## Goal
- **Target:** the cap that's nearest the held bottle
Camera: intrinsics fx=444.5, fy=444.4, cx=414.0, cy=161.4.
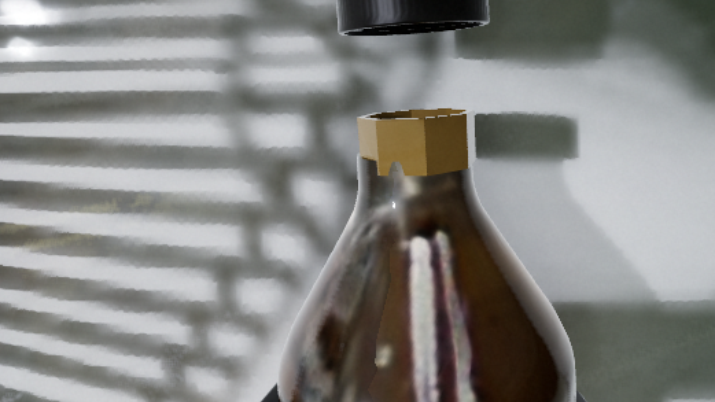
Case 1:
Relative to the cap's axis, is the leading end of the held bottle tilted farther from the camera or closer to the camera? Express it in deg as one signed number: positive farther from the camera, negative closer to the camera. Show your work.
Leading end at (416,112)
50 mm back along its center line: (428,321)
If it were straight, that would be at (428,317)
The difference has a component of 4.1 px closer to the camera
At about 2.29 px/mm, that's 4.1 / 2.29 = 1.8 mm
Its rear end leans asin(1.8 / 50) = 2° that way, so its leading end points farther from the camera
=> 2
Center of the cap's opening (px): (413,28)
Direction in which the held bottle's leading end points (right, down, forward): [-0.06, -0.98, -0.17]
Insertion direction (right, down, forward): [-0.06, -0.98, -0.21]
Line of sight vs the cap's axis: 85 degrees
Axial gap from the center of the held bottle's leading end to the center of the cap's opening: 17.5 mm
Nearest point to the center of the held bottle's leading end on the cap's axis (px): (419,113)
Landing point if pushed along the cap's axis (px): (411,29)
